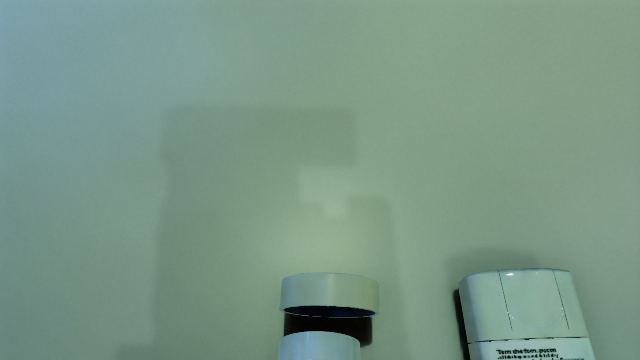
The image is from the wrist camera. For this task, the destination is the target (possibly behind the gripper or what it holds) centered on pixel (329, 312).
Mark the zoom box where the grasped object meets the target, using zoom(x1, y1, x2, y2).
zoom(210, 140, 430, 360)
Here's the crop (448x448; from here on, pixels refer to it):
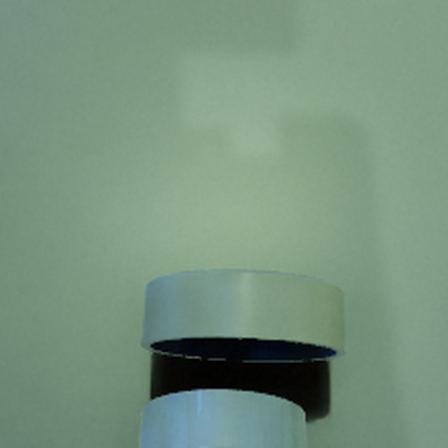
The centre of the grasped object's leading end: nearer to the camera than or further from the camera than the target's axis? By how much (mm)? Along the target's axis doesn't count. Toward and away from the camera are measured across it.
Can't tell exactly from this view: probably between 7.0 mm nearer and 8.0 mm further. I'd look again from closer, or from another side.
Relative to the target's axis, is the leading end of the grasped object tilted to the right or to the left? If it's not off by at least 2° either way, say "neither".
neither
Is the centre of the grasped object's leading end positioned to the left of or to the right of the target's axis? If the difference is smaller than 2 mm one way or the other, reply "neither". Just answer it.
Left
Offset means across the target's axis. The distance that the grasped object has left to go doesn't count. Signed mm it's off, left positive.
3.4 mm
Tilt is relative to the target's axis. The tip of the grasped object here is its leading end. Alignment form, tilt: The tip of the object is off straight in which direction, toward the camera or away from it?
The tip is off straight by 13° away from the camera.
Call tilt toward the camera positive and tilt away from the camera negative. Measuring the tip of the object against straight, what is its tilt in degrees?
-13°
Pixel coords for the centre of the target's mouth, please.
[243, 350]
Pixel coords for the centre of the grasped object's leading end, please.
[223, 415]
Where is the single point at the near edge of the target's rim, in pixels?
[244, 338]
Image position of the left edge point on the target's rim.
[149, 346]
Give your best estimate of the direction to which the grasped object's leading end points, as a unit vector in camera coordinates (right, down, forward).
[0.02, -0.79, 0.61]
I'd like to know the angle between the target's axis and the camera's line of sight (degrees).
84°
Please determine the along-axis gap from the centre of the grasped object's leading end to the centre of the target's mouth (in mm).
11.7 mm
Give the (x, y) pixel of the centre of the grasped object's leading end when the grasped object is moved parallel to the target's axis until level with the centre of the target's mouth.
[225, 350]
